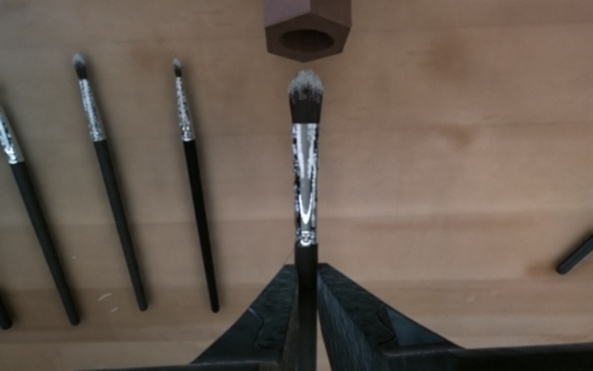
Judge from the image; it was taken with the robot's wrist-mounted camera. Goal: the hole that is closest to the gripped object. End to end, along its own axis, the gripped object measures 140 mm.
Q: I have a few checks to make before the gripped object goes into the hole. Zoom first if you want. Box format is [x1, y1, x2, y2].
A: [210, 0, 450, 240]
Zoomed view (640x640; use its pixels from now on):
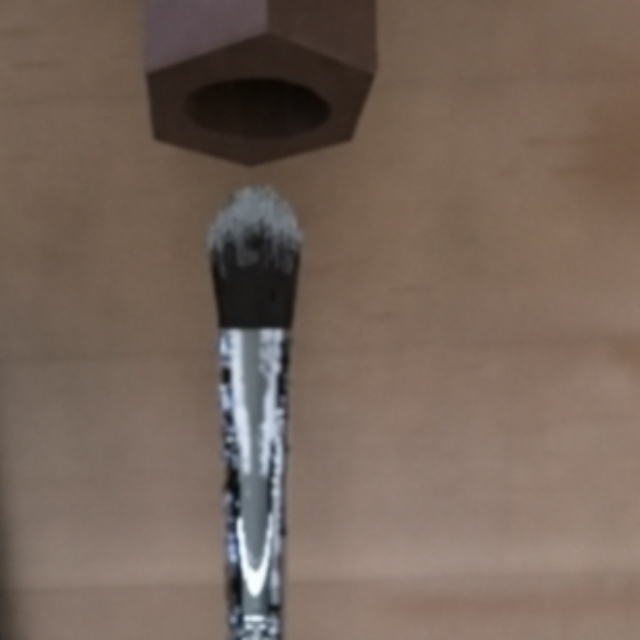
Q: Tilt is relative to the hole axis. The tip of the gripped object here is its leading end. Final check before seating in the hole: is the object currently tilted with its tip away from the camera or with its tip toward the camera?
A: It is tilted with its tip 17° toward the camera.
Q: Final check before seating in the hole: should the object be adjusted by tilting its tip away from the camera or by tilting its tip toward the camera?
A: It should be adjusted by tilting its tip 17° away from the camera.
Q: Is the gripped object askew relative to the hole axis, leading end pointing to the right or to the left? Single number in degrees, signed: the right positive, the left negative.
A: 1
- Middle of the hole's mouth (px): (257, 110)
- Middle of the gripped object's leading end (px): (253, 184)
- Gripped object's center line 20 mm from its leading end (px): (254, 372)
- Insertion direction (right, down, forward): [-0.01, -1.00, 0.07]
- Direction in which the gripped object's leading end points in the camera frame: [-0.01, -0.97, -0.23]
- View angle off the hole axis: 61 deg
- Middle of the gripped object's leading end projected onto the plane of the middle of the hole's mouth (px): (252, 110)
